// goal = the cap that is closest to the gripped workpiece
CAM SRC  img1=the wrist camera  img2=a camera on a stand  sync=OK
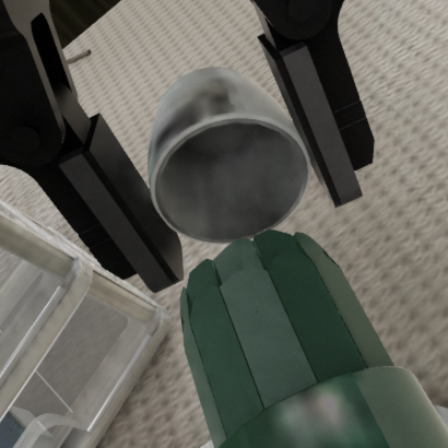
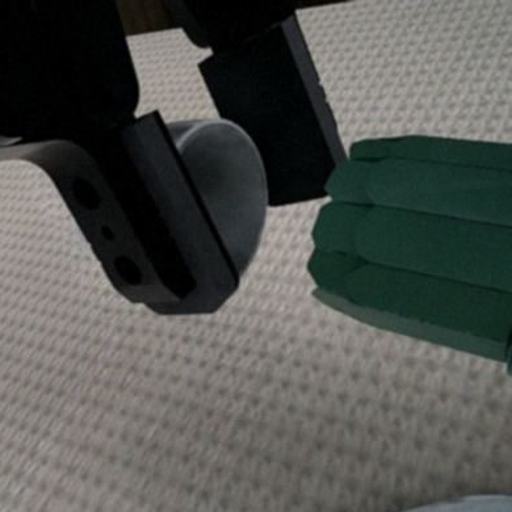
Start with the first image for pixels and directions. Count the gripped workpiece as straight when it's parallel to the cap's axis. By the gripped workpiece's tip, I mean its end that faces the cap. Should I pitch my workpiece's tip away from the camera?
Yes.

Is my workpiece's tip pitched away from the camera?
No.

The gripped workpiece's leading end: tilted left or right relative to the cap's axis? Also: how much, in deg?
5.6 degrees left

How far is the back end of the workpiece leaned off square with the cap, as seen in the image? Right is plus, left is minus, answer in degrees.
5.6°

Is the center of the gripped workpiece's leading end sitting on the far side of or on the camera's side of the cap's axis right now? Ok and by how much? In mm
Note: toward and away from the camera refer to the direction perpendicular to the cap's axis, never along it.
0 mm
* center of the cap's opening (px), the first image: (233, 185)
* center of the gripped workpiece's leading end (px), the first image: (252, 278)
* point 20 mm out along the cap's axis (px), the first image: (251, 241)
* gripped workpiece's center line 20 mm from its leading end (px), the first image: (290, 366)
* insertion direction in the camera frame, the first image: [-0.25, -0.63, 0.73]
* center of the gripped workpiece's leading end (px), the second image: (342, 223)
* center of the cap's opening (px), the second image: (217, 210)
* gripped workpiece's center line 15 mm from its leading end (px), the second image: (431, 239)
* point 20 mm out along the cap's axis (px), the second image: (299, 214)
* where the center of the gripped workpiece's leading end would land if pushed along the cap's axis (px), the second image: (211, 215)
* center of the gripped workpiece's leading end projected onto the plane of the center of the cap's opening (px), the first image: (226, 189)

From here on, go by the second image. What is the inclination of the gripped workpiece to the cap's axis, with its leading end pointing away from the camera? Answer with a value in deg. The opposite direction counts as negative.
-8.8

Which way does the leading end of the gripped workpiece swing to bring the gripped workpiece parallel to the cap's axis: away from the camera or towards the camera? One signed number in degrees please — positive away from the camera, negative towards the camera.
8.8
